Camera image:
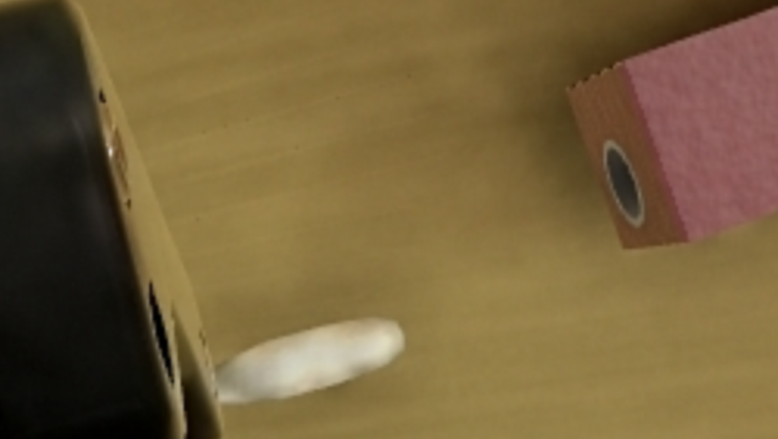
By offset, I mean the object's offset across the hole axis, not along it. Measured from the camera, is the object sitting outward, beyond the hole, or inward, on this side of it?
Outward
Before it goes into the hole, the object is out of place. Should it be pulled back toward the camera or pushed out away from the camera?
Pulled back
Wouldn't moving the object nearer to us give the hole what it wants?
Yes
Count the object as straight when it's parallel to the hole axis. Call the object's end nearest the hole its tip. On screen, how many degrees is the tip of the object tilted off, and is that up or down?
4°, down
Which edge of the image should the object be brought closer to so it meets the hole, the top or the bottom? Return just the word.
top
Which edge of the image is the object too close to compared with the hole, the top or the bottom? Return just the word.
bottom
